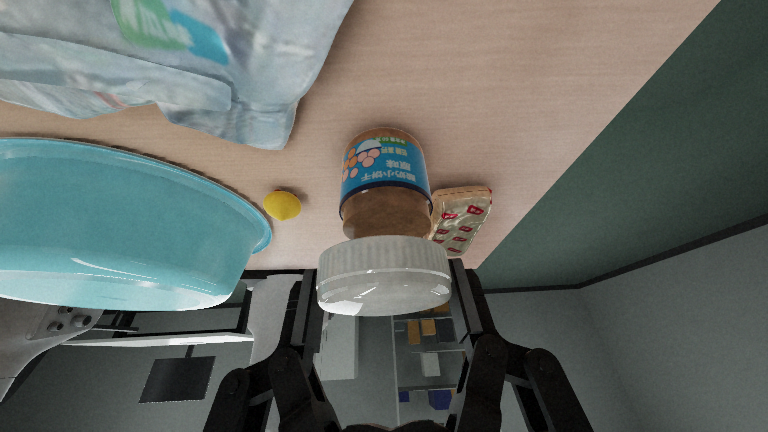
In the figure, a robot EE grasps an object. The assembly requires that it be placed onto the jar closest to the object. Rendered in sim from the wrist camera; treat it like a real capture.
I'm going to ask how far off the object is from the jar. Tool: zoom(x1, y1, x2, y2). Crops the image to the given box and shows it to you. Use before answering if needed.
zoom(230, 50, 510, 330)
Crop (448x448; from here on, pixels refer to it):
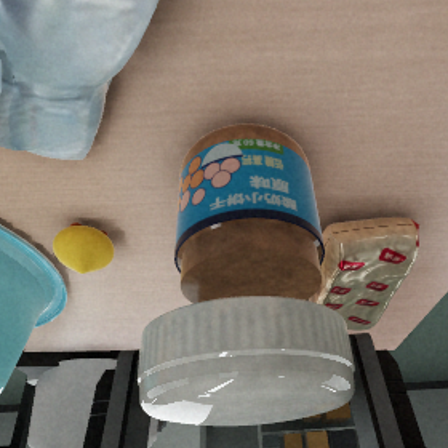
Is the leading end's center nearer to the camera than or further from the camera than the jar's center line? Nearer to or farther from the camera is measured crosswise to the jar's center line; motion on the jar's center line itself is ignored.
nearer
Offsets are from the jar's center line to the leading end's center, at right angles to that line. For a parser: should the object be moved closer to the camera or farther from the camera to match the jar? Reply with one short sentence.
It should be moved farther from the camera.
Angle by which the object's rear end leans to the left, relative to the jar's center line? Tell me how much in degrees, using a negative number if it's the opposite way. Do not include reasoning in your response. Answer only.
-1
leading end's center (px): (244, 337)
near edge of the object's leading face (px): (240, 295)
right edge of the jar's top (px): (321, 284)
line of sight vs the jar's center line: 63 deg
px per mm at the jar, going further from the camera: 1.0
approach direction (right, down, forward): [-0.05, -0.86, 0.51]
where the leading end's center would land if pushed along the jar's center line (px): (241, 263)
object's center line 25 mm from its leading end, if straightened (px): (248, 413)
